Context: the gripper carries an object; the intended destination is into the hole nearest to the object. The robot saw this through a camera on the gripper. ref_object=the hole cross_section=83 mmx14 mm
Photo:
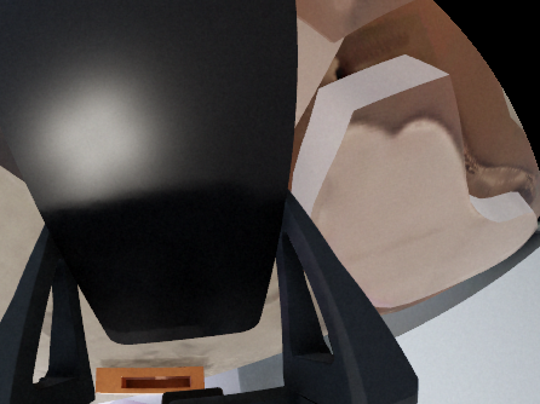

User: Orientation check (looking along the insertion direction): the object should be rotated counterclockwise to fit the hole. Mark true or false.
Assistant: False

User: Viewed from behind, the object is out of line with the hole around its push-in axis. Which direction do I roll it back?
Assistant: Clockwise

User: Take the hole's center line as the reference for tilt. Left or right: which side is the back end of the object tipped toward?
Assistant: Left

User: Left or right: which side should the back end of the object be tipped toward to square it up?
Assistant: Right

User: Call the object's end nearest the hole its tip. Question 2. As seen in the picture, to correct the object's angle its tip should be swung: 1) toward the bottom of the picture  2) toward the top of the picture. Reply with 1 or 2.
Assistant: 2

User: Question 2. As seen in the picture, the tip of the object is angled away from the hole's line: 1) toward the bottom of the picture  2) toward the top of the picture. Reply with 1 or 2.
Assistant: 1

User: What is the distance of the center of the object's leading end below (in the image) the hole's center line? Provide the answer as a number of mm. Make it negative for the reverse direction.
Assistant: -13.7

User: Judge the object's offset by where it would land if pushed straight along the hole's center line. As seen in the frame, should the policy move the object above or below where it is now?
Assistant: Below

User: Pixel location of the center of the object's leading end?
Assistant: (184, 330)

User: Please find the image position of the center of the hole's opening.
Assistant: (156, 382)

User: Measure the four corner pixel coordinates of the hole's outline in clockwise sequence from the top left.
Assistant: (121, 376), (190, 375), (191, 387), (121, 388)

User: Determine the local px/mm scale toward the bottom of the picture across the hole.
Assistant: 0.8

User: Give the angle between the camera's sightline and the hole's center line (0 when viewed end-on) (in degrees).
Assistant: 6°

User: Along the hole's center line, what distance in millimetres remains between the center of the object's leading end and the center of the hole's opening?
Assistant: Unclear from nearly end-on: probably 173 to 207 mm. A look from the side would help.

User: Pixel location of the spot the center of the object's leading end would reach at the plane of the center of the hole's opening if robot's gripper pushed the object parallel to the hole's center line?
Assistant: (180, 370)
